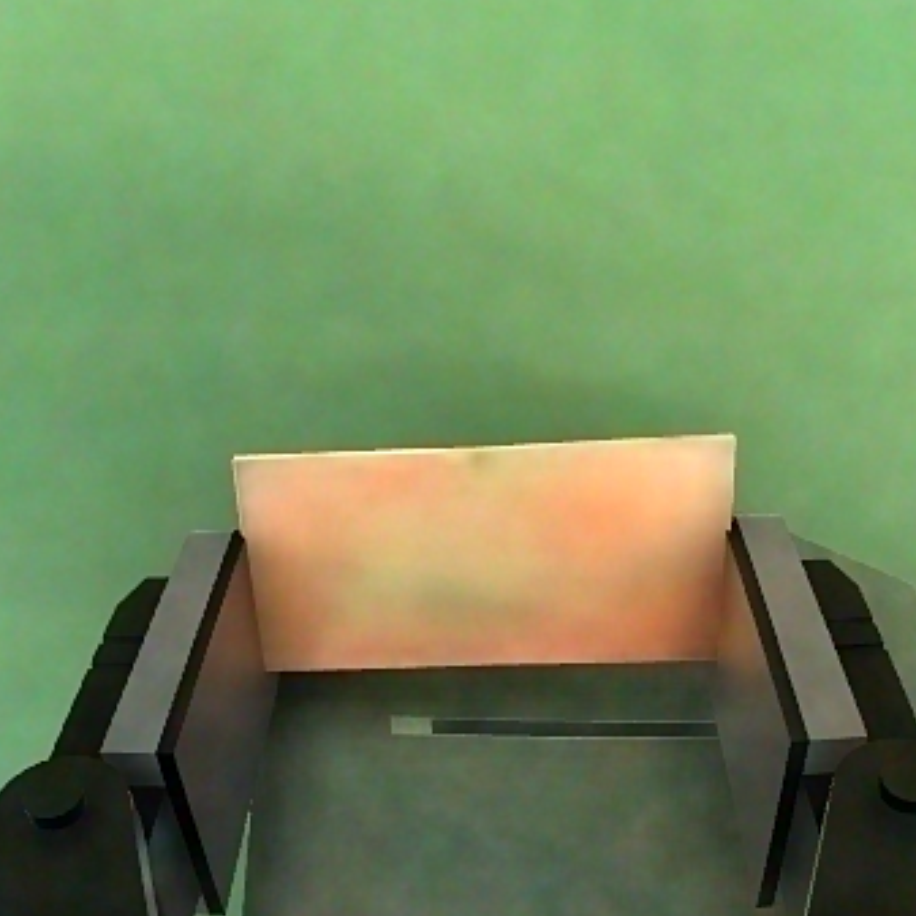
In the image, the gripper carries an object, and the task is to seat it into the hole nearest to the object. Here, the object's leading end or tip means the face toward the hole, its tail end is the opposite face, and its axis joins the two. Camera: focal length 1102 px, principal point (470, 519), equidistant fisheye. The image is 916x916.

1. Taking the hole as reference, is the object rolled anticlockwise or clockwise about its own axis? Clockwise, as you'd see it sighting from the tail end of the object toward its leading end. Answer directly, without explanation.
Clockwise
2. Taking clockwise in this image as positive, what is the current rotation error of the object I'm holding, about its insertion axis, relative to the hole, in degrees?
+6°
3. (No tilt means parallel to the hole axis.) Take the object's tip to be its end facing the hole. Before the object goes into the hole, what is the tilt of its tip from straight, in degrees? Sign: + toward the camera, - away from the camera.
+15°
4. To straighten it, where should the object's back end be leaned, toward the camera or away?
It should be leaned toward the camera.
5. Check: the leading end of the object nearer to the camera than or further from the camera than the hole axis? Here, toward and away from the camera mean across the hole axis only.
Nearer
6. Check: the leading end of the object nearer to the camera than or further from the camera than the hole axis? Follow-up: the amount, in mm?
7 mm nearer
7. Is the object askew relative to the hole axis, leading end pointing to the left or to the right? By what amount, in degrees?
15° right
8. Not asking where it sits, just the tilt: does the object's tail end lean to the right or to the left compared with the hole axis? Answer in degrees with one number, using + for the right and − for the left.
-15
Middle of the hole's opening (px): (648, 729)
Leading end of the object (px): (487, 667)
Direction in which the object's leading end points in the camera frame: [0.08, 0.91, 0.41]
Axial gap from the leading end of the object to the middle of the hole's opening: 12 mm
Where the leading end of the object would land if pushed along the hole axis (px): (476, 730)
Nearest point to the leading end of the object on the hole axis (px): (671, 667)
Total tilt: 21°
